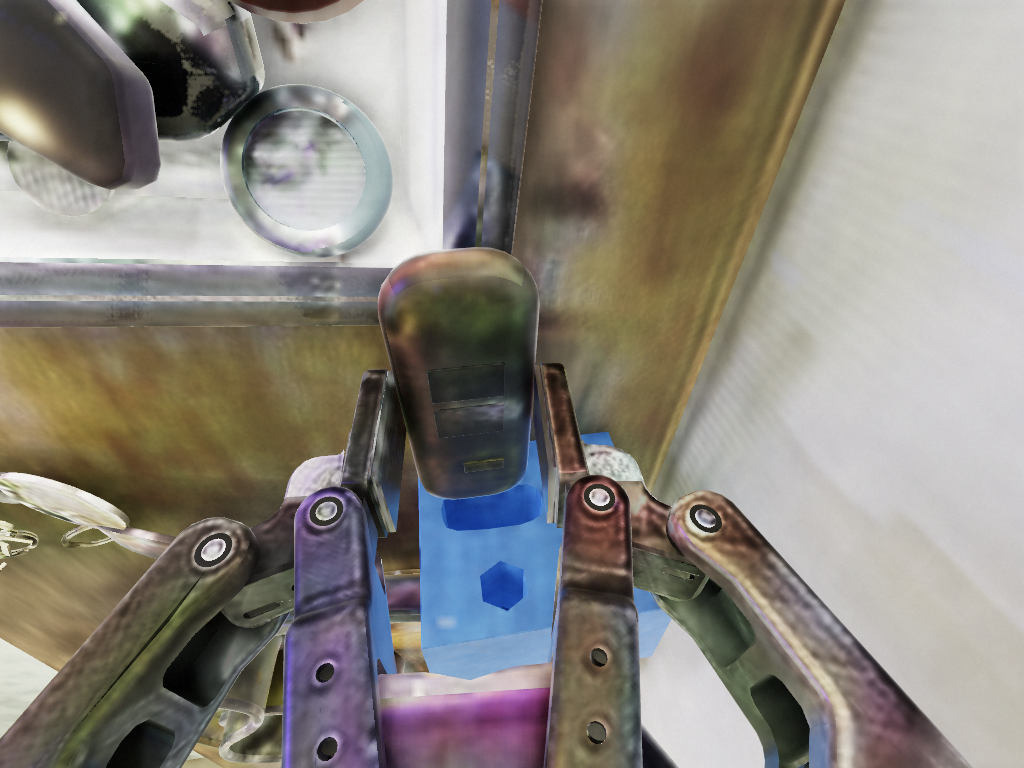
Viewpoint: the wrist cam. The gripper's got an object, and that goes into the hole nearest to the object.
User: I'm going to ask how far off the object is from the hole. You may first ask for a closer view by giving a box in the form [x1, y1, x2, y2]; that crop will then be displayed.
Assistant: [250, 110, 870, 730]
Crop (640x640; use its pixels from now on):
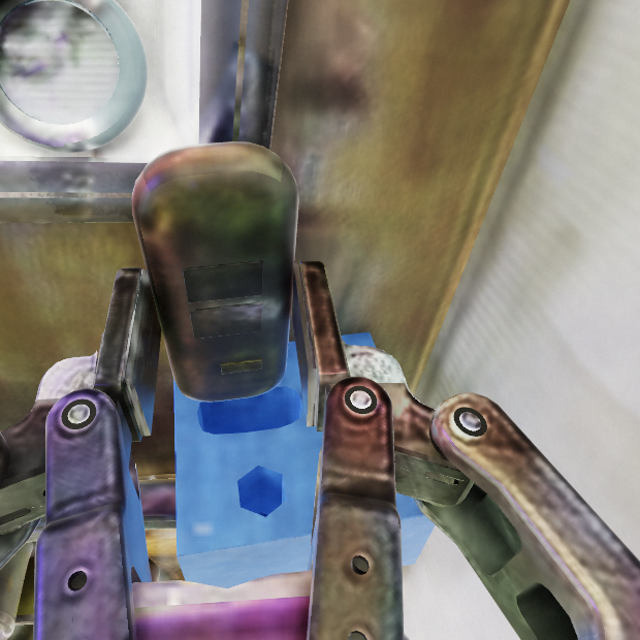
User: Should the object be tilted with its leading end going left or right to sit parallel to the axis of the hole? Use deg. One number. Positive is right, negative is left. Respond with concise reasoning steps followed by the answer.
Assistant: Leading end at (232, 388)
50 mm back along its center line: (223, 293)
If it were straight, that would be at (221, 278)
The difference has a component of 1.0 px right
At about 3.79 px/mm, that's 1.0 / 3.79 = 0.3 mm
Its rear end leans asin(0.3 / 50) = 0° that way
Final answer: 0
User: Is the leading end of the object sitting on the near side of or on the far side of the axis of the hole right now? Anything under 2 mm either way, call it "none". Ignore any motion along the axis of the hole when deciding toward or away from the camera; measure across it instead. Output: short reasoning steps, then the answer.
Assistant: Leading end at (232, 388), hole at (250, 410)
Gap along the axis ≈ 25.4 mm
Pushed straight in, it lands at (236, 429)
Its miss has a component of 17.1 px to the near side
Scale that way ≈ 2.33 px/mm
Offset = 17.1 / 2.33 = 7.3 mm
Final answer: near side
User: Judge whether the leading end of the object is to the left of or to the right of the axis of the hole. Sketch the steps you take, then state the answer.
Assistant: Leading end at (232, 388), hole at (250, 410)
Gap along the axis ≈ 25.4 mm
Pushed straight in, it lands at (236, 429)
Its miss has a component of 15.5 px left
Scale that way ≈ 2.67 px/mm
Offset = 15.5 / 2.67 = 5.8 mm
Final answer: left
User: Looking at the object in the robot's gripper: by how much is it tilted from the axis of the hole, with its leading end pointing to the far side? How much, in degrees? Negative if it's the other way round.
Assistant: 6
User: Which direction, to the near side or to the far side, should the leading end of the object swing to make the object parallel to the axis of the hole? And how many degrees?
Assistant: 6° to the near side
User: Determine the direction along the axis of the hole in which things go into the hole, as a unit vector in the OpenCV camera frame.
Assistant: [0.00, 0.73, 0.68]
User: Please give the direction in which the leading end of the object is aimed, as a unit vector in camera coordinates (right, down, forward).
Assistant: [-0.01, 0.66, 0.75]
